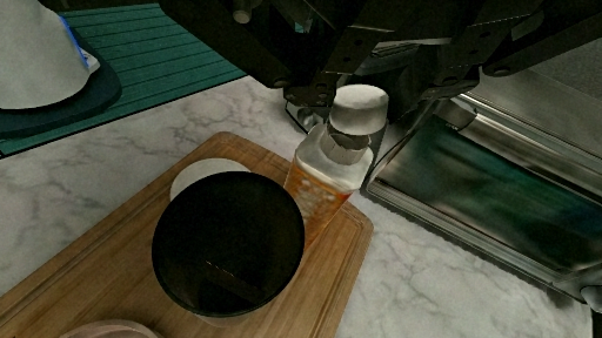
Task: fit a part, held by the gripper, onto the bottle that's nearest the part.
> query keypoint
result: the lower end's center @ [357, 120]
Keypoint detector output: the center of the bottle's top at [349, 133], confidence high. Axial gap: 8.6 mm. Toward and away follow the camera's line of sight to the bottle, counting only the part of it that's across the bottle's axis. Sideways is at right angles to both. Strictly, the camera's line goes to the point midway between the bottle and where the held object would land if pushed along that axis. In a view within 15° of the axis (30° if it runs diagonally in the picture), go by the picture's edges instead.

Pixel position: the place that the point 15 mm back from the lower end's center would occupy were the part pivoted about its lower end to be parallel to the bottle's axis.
[365, 105]

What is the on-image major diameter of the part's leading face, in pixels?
55

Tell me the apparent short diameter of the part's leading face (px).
29

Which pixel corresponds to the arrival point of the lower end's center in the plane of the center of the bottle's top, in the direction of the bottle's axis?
[352, 128]

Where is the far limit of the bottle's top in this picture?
[356, 121]

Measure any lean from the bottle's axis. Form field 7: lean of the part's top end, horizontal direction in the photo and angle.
Left, 20°

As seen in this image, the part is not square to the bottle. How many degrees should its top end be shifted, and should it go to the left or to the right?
20 degrees, to the right

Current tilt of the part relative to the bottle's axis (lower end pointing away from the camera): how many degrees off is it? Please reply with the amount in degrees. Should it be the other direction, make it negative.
-2

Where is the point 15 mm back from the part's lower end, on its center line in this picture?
[358, 102]

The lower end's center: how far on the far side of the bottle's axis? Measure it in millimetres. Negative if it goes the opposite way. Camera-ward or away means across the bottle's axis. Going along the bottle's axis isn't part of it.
7.9

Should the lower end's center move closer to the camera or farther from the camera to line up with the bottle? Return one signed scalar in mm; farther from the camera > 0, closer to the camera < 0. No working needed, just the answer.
-7.9

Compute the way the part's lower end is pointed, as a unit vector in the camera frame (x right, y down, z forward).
[0.06, 0.74, 0.67]
